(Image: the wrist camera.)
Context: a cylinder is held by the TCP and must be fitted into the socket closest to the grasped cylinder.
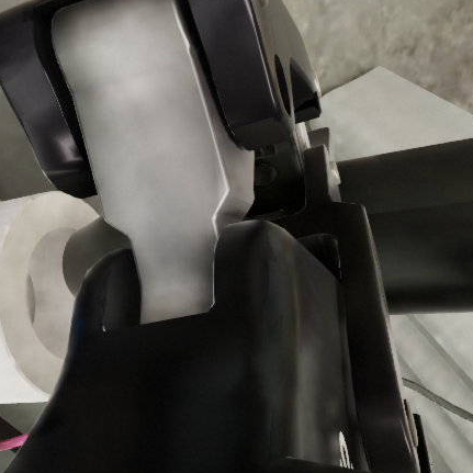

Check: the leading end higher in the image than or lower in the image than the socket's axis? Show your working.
Leading end at (86, 265), socket at (71, 292)
Gap along the axis ≈ 1.5 mm
Pushed straight in, it lands at (82, 266)
Its miss has a component of 24.1 px toward the top of the picture
Scale that way ≈ 3.14 px/mm
Offset = 24.1 / 3.14 = 7.7 mm
Answer: higher

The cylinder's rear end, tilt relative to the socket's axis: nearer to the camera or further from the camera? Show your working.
If it were straight, the cylinder would be seen about 54° from end-on
It's seen about 48° from end-on
Its rear end leans 54 - 48 = 6° nearer to the camera, so its leading end points further from the camera
Answer: nearer

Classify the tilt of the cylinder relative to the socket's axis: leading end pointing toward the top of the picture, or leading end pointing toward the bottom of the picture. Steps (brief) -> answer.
Leading end at (86, 265)
50 mm back along its center line: (219, 251)
If it were straight, that would be at (226, 244)
The difference has a component of 6.1 px toward the bottom of the picture
At about 3.49 px/mm, that's 6.1 / 3.49 = 1.7 mm
Its rear end leans asin(1.7 / 50) = 2° that way, so its leading end points toward the top of the picture
Answer: up

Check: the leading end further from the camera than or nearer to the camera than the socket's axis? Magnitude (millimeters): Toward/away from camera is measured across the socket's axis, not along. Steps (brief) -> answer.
Leading end at (86, 265), socket at (71, 292)
Gap along the axis ≈ 1.5 mm
Pushed straight in, it lands at (82, 266)
Its miss has a component of 14.1 px further from the camera
Scale that way ≈ 1.93 px/mm
Offset = 14.1 / 1.93 = 7.3 mm
Answer: further, 7.3 mm
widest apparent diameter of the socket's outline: 134 px
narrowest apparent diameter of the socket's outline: 84 px
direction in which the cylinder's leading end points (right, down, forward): [-0.86, 0.13, 0.50]
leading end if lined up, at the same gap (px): (75, 291)
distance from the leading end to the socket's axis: 10.6 mm
